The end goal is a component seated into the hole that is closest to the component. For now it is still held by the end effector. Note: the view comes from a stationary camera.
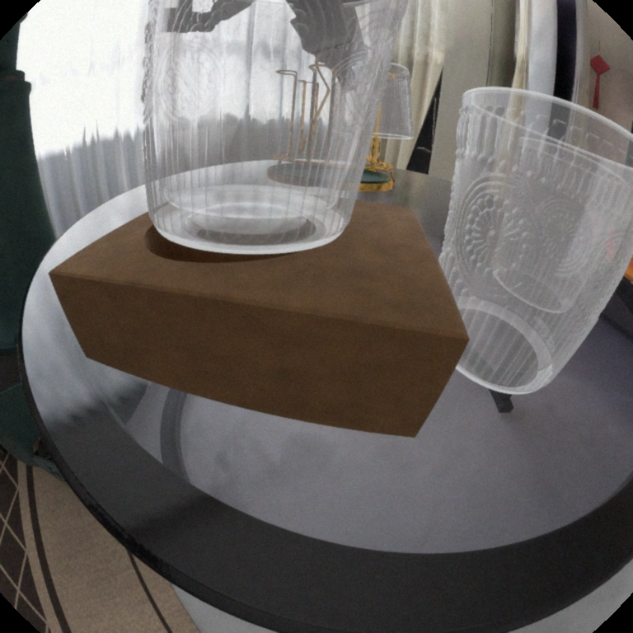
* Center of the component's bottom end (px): (249, 221)
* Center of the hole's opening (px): (239, 220)
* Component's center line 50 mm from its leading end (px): (263, 77)
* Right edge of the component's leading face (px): (335, 225)
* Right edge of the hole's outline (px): (332, 217)
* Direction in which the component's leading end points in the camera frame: [-0.14, 0.81, 0.57]
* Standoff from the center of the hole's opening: 2.1 mm
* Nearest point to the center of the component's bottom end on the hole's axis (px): (239, 215)
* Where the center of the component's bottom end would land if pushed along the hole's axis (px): (249, 226)
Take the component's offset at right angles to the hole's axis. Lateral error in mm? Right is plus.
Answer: 3.6 mm
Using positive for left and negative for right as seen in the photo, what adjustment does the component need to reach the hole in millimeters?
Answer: +3.6 mm
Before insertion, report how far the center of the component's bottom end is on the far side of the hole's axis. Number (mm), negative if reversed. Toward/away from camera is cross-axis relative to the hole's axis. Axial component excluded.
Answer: -8.2
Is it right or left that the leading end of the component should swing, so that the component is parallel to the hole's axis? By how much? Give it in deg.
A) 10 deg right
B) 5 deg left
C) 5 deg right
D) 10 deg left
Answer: C
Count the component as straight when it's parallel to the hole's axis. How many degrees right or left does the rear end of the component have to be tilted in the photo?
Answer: 5° left.
